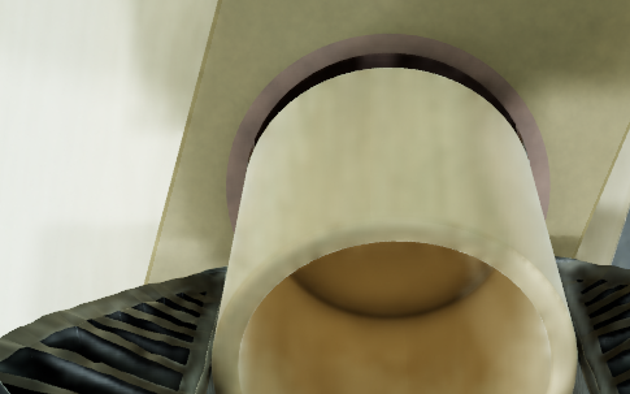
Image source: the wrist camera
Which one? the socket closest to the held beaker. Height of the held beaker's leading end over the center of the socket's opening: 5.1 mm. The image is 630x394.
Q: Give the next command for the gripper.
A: Tilt the held beaker's rear end 8° toward the camera, pivoting on its leading end. Move the held beaker 0.7 mm away from the camera. Then slide it straight in.

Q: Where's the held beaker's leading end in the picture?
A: [389, 200]

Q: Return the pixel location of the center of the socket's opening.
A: [388, 194]

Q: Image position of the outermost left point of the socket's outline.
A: [245, 202]

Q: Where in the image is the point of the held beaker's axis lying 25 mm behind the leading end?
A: [391, 267]

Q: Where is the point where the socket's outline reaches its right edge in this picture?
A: [531, 186]

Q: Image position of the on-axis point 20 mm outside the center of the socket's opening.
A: [391, 232]

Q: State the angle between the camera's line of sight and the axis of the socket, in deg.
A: 21

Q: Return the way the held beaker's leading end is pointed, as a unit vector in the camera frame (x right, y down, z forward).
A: [-0.03, -0.53, 0.85]

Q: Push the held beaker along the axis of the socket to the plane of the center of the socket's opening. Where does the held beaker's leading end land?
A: [388, 191]
